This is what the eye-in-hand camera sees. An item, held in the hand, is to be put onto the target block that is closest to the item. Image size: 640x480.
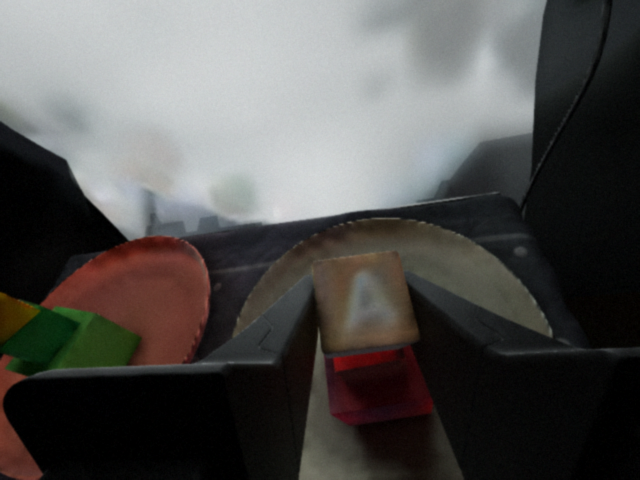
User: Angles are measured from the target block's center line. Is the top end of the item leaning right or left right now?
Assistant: Right
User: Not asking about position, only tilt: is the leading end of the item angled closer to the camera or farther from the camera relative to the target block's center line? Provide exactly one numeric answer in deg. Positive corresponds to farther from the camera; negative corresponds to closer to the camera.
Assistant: +16
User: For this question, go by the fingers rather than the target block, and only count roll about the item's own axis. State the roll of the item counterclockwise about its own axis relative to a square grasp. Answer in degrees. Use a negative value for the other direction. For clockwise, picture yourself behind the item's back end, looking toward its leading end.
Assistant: +5
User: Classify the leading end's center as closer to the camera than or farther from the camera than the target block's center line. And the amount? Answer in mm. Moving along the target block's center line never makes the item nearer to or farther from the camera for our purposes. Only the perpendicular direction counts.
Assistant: 0.0 mm
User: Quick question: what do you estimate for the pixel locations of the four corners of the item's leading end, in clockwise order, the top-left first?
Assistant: (316, 284), (385, 275), (402, 348), (325, 359)
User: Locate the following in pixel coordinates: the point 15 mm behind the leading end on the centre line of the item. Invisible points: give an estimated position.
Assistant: (359, 307)
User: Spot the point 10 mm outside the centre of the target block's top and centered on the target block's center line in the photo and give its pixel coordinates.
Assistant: (359, 321)
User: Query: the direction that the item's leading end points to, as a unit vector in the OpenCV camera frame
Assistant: [0.06, 0.42, 0.91]
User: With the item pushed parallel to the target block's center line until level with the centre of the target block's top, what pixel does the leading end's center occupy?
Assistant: (363, 330)
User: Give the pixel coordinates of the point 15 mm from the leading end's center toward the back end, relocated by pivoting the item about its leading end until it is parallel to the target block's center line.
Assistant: (350, 298)
